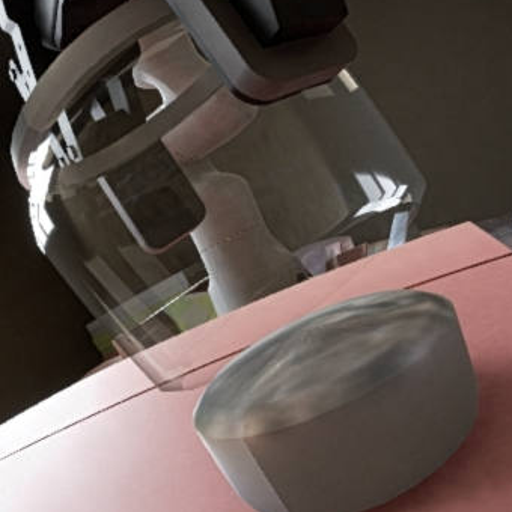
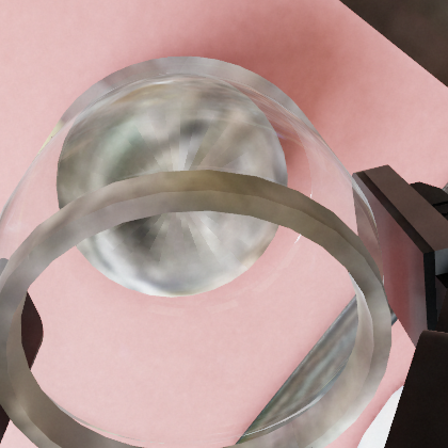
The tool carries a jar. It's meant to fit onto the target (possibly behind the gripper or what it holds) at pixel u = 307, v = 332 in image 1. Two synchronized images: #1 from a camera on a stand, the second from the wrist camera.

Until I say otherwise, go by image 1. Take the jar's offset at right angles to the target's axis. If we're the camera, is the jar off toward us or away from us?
toward us

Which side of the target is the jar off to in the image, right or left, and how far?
Right, 1.3 mm

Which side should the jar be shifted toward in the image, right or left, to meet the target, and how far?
Left, 1.3 mm

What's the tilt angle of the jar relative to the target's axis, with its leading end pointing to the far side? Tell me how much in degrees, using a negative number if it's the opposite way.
0

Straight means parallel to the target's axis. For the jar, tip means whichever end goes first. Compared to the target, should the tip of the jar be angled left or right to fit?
Left.
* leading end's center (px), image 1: (293, 286)
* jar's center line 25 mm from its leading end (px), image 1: (227, 201)
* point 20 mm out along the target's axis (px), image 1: (274, 256)
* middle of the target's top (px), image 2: (178, 195)
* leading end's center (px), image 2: (187, 201)
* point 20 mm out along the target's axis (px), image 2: (182, 211)
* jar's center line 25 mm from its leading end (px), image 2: (189, 249)
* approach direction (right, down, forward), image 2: [-0.15, -0.31, 0.94]
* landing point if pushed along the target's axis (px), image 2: (184, 192)
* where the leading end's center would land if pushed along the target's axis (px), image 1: (313, 331)
